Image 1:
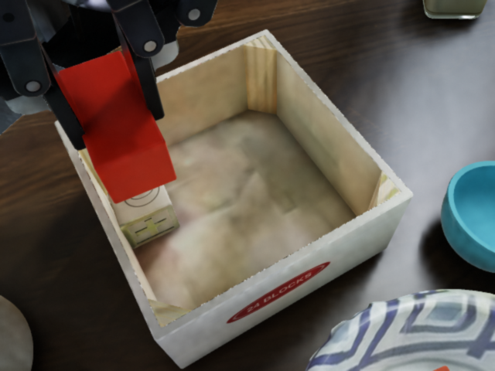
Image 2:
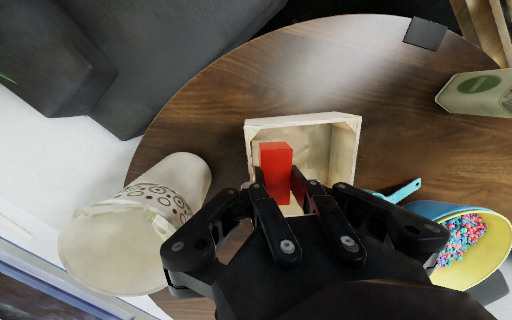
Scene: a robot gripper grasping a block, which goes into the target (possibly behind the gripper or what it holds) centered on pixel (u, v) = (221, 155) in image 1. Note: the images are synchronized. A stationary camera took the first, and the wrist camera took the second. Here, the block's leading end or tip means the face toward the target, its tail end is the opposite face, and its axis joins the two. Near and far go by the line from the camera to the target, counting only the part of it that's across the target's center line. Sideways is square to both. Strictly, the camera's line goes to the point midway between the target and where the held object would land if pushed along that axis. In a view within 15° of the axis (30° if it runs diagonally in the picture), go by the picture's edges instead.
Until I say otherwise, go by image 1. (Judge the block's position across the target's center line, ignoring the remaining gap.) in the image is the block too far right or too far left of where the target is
too far left
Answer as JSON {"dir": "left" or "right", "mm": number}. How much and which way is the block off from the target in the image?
{"dir": "left", "mm": 42}
